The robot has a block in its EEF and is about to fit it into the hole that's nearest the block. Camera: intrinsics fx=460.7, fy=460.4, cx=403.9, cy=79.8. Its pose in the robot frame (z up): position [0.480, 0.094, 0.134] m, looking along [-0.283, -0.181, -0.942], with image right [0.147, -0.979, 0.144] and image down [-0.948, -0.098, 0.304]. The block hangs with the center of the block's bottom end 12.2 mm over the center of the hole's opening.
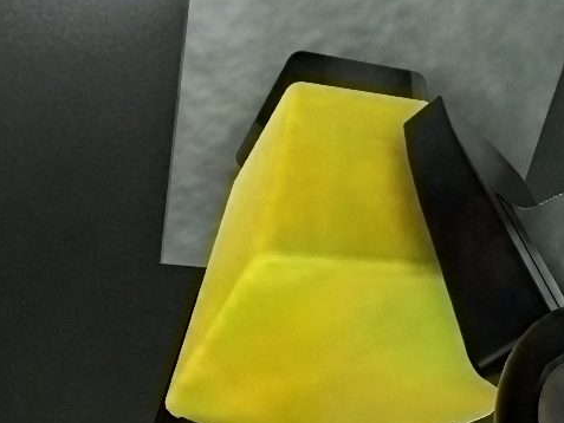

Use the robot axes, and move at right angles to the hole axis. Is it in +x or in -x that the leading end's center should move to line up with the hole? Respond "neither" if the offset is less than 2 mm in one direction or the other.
neither
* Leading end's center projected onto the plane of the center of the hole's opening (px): [345, 143]
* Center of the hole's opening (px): [343, 144]
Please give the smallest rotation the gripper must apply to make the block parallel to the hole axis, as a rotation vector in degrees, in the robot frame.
[-1, 8, 0]
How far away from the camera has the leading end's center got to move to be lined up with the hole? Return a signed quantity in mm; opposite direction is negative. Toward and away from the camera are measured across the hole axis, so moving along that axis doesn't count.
0.3
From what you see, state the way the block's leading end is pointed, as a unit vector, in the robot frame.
[0.13, 0.01, -0.99]
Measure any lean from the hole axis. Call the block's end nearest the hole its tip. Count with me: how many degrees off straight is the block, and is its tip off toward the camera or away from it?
7.5 degrees, toward the camera.
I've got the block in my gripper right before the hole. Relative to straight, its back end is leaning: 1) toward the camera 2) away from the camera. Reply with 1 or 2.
2
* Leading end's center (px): [346, 171]
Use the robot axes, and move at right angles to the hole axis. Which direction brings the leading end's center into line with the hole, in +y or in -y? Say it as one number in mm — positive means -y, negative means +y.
-0.2
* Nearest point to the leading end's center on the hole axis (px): [345, 172]
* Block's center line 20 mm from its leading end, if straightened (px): [349, 235]
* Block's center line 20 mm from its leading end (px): [349, 249]
